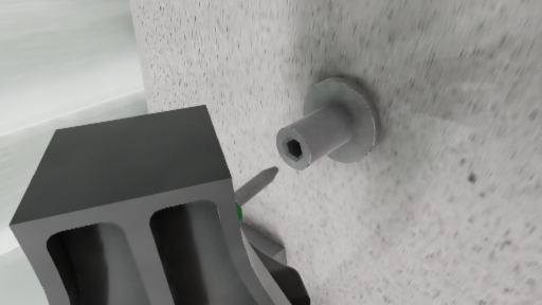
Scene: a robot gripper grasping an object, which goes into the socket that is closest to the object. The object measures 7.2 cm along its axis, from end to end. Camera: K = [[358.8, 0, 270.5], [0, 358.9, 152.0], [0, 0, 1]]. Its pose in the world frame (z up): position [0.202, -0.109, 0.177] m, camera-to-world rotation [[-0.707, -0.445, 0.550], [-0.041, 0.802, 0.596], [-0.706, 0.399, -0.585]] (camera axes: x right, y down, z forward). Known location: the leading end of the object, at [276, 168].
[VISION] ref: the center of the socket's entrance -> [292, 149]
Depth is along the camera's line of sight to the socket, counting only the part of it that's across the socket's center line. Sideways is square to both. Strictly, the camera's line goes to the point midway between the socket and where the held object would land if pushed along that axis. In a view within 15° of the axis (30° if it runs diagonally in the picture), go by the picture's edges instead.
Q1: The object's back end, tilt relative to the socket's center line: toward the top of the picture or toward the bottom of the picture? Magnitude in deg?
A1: 5.3° down
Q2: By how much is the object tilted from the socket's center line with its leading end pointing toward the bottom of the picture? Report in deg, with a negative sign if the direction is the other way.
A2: -5.3
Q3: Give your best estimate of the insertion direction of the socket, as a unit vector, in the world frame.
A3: [0.00, 0.00, -1.00]
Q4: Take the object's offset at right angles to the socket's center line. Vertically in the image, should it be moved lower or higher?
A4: Higher
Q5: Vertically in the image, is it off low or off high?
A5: Low
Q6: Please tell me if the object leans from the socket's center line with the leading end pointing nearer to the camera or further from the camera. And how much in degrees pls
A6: 2.7° further
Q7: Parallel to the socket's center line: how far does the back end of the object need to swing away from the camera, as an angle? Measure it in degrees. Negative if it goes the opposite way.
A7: 2.7
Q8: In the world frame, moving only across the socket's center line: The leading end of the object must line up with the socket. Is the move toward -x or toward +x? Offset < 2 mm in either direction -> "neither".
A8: -x
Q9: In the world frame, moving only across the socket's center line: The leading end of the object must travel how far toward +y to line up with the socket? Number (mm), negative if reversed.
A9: -9.3
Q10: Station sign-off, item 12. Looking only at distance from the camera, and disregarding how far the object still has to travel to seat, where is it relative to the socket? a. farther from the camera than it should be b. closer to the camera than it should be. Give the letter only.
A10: a
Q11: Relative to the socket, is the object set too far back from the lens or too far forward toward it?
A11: Too far back from the lens, 8.6 mm.
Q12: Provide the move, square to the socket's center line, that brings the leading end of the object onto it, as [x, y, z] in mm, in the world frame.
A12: [-2.4, -9.3, 0.0]
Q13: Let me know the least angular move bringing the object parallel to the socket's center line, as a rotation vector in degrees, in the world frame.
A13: [1, 6, 0]
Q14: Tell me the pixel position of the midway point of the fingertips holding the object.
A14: [186, 217]
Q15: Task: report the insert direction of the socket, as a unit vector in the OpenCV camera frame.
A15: [0.71, -0.40, 0.58]
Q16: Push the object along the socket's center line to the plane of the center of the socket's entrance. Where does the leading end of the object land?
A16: [287, 162]
